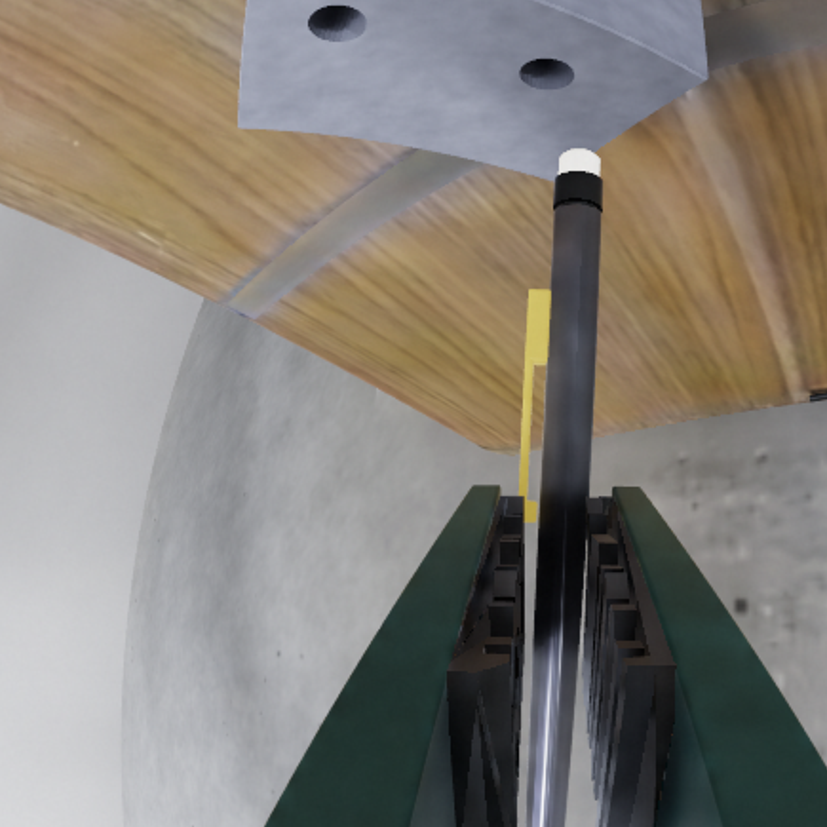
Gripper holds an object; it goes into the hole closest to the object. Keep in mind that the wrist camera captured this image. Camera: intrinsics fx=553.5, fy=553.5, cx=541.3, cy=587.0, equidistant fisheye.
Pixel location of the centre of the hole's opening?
[546, 74]
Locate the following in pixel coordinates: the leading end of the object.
[579, 156]
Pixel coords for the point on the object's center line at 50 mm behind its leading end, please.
[565, 466]
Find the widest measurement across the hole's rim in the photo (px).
55 px
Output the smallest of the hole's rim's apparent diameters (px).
31 px
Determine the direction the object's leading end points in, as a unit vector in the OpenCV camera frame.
[0.05, -0.97, -0.22]
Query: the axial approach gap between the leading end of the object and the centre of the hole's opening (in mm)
18.2 mm
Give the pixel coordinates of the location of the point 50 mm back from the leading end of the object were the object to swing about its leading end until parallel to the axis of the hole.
[563, 466]
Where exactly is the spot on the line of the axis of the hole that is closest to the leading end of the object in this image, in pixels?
[540, 155]
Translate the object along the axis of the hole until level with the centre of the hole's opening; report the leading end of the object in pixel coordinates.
[583, 75]
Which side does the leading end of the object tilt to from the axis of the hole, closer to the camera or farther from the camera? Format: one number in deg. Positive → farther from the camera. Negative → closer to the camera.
-1
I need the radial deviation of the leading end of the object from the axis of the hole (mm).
6.0 mm
